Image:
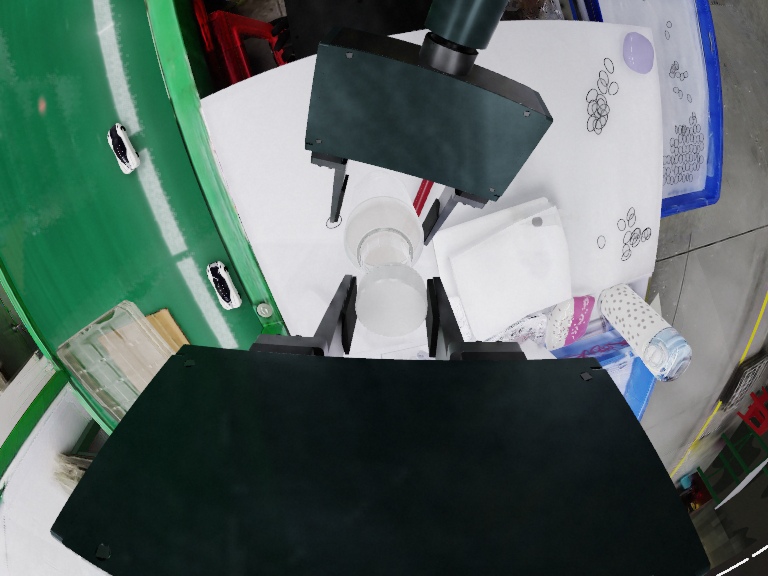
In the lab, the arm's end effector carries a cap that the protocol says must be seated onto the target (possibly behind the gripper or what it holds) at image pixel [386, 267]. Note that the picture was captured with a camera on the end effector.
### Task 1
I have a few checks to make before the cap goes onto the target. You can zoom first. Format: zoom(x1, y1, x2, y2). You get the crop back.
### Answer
zoom(310, 230, 450, 370)
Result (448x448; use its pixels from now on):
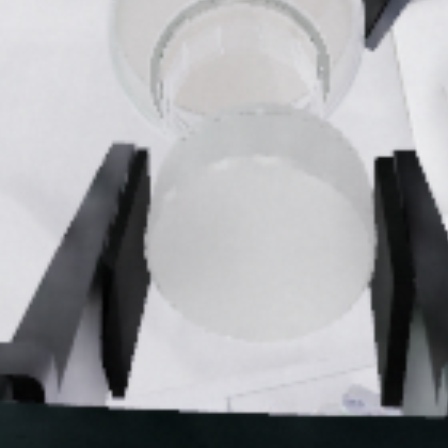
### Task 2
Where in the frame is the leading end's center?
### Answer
[263, 196]
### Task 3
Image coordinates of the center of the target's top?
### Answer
[244, 120]
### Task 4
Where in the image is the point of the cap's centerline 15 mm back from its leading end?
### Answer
[260, 245]
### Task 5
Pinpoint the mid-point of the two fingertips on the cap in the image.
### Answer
[262, 210]
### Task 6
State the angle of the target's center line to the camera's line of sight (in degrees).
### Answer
26.1 degrees
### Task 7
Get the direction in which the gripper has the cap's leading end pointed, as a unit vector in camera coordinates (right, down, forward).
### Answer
[0.05, -0.54, 0.84]
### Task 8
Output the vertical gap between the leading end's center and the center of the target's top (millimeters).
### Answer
31 mm
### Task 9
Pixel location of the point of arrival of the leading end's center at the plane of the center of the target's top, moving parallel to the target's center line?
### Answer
[254, 120]
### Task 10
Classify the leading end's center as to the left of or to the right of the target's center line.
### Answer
Right
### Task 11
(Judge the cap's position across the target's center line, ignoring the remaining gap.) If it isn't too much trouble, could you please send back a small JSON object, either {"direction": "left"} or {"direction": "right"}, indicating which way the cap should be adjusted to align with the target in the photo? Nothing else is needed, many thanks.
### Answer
{"direction": "left"}
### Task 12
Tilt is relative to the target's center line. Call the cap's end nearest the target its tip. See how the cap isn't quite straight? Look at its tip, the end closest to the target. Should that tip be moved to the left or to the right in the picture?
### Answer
Left
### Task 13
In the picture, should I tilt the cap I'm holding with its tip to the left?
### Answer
Yes
